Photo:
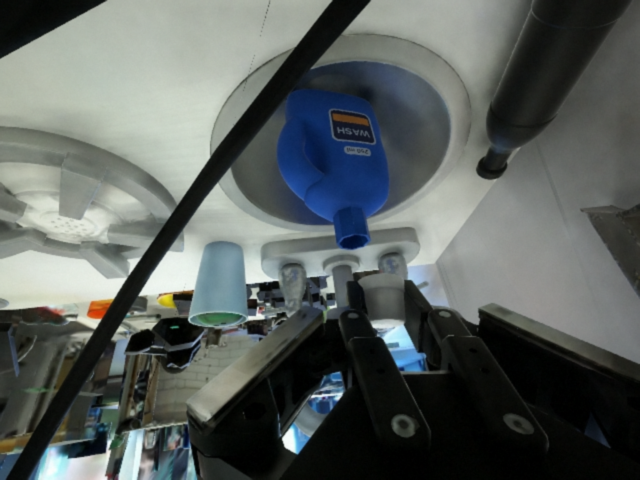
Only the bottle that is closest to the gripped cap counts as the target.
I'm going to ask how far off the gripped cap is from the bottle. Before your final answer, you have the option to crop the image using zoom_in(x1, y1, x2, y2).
zoom_in(300, 210, 460, 370)
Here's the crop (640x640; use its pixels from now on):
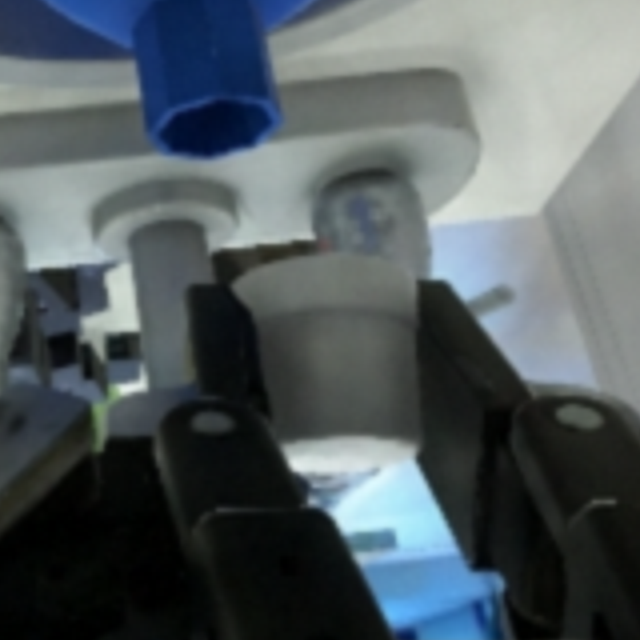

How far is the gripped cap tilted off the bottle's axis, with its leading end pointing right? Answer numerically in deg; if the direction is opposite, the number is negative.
6.0

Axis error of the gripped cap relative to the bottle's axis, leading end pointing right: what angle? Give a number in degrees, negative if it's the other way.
6.0

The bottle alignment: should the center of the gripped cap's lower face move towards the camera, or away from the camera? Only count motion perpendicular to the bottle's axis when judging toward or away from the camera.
towards

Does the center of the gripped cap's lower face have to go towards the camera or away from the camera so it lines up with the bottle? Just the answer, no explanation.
towards

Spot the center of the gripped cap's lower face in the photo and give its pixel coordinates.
[320, 288]

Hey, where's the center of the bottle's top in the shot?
[215, 129]

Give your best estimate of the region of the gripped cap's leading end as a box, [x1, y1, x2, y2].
[228, 252, 415, 319]

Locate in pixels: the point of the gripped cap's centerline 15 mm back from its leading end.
[331, 395]

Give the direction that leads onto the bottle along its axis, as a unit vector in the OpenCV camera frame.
[-0.10, -0.87, 0.49]

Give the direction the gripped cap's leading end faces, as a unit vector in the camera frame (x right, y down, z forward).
[0.00, -0.87, 0.49]

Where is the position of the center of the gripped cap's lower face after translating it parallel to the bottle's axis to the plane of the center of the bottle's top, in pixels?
[285, 125]
